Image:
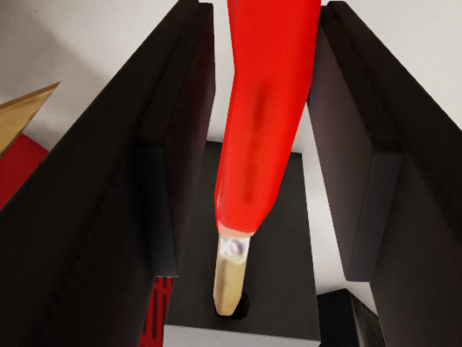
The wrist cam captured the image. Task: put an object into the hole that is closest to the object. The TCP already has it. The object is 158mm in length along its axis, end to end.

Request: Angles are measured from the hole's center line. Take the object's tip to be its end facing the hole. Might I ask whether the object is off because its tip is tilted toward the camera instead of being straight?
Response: Yes
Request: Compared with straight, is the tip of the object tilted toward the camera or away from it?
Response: The tip is tilted 5.9° toward the camera.
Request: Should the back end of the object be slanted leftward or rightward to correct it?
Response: It should be slanted rightward.
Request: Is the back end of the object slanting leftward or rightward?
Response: It slants leftward.
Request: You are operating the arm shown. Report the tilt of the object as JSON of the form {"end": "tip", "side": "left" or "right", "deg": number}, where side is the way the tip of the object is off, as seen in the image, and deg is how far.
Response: {"end": "tip", "side": "right", "deg": 5.3}
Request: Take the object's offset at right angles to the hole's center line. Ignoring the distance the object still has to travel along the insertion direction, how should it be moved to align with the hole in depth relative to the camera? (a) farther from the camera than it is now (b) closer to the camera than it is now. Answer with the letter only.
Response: a
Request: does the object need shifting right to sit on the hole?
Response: yes
